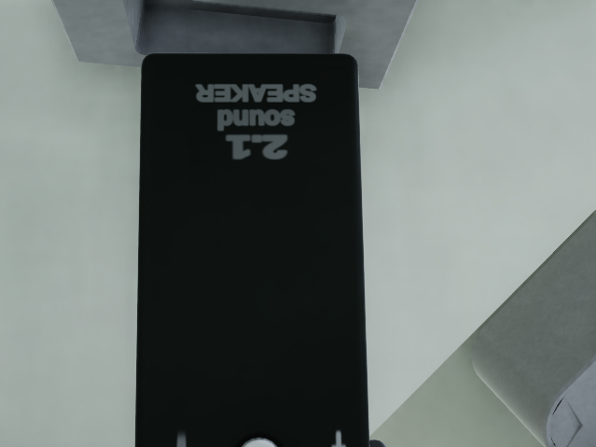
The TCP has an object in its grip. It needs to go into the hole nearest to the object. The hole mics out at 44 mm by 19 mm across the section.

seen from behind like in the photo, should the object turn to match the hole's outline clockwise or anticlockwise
clockwise
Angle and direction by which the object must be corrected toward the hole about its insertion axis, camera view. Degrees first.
3° clockwise
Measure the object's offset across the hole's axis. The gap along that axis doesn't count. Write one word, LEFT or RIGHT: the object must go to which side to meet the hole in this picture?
LEFT
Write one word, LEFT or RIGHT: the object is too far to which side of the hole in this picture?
RIGHT
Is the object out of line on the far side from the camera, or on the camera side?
On the camera side, 4.8 mm.
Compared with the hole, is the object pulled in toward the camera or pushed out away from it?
Pulled in
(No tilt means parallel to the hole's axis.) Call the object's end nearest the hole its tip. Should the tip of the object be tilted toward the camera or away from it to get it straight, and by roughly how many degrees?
Away from the camera, 13°
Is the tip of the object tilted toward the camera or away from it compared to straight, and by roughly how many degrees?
Toward the camera, 13°
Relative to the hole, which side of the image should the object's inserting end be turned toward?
Right
